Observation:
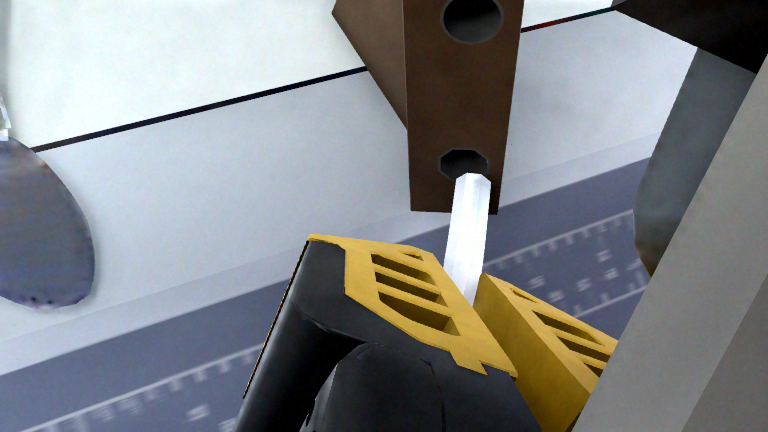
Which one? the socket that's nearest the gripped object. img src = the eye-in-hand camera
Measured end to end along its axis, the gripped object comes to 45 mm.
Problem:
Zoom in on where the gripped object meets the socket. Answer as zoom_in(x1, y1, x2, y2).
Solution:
zoom_in(360, 100, 570, 310)
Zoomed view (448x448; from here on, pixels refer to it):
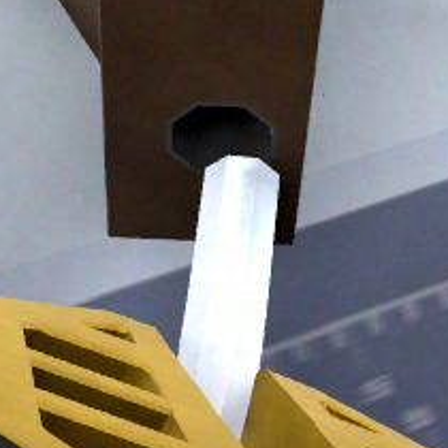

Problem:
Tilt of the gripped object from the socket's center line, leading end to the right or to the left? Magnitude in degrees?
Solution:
right, 6.2 degrees

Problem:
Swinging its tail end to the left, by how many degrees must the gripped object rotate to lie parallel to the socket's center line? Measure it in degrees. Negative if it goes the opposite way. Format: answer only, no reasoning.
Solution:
-6.2

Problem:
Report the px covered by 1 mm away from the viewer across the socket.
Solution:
6.3

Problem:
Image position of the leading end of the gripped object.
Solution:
[242, 181]

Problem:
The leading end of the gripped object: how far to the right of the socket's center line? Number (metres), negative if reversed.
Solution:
0.0024

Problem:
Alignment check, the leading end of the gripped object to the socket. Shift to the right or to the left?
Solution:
left

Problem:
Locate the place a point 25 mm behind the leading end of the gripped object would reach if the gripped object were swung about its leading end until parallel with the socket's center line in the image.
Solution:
[237, 379]

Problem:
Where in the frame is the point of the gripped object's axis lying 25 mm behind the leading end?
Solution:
[209, 376]

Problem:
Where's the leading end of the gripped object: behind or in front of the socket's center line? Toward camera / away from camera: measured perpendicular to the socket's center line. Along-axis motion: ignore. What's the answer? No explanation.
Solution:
behind

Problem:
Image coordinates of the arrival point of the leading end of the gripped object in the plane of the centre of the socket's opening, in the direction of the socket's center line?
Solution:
[242, 152]

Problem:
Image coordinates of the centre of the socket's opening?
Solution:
[221, 139]

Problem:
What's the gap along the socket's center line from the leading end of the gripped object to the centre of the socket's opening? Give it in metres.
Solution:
0.0041 m

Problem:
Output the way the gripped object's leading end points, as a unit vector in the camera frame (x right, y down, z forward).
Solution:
[0.21, -0.78, 0.59]

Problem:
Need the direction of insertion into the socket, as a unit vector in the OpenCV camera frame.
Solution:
[0.10, -0.79, 0.61]
